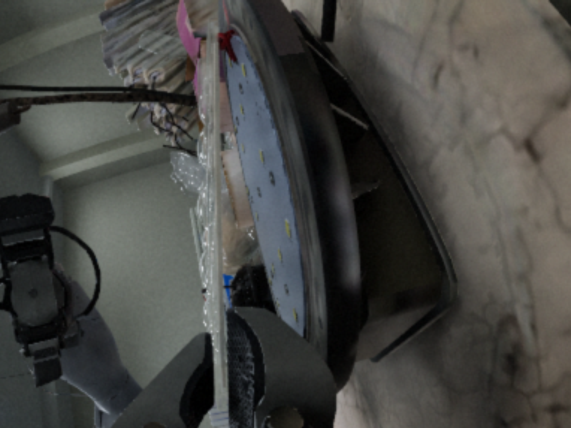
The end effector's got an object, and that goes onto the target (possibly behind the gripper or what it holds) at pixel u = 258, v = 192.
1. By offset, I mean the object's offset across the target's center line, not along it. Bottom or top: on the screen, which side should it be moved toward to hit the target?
top
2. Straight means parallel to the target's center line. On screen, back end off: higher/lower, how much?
Higher, 11.5°
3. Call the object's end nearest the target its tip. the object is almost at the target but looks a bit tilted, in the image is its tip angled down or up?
its tip is angled down.
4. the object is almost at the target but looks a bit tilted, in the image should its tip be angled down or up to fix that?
its tip should be angled up.
